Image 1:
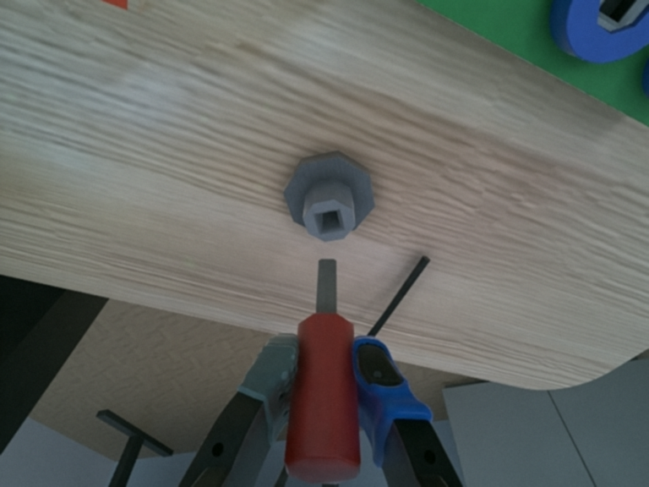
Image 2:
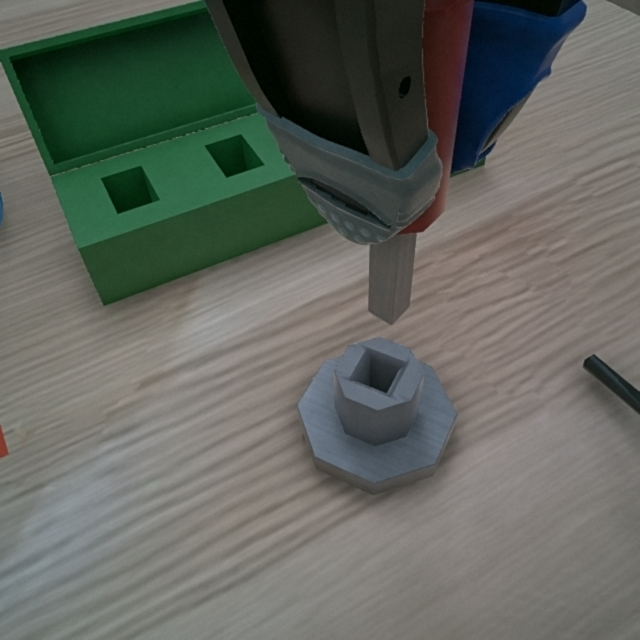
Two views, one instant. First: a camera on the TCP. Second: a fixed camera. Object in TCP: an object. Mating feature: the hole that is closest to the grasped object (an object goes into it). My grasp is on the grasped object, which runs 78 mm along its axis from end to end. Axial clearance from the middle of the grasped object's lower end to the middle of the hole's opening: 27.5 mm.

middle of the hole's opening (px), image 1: (329,222)
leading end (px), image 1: (327,263)
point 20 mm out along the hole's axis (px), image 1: (328,248)
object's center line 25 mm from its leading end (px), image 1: (326,309)
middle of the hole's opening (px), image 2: (378,371)
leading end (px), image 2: (388,313)
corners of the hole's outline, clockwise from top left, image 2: (368,349), (406,363), (389,395), (350,379)
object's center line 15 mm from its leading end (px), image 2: (391,271)
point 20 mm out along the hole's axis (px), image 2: (381,327)
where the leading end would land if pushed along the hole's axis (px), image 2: (383,376)
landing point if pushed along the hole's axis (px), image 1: (328,225)
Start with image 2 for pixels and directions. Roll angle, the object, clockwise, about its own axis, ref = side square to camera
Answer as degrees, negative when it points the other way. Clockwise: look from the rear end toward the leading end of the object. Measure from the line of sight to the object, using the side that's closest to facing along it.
33
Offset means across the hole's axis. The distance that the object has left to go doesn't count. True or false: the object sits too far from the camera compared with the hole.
False
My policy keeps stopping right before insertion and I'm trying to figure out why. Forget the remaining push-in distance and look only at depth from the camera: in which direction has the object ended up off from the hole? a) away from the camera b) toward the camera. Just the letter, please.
b
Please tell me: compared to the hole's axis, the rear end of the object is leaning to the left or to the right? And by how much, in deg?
1 deg left
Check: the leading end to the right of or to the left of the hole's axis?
right
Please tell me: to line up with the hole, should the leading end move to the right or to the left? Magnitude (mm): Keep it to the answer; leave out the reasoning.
1.5 mm left
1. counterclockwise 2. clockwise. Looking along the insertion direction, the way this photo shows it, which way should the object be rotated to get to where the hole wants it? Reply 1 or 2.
1
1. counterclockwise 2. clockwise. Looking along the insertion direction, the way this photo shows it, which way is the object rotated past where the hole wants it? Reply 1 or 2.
2
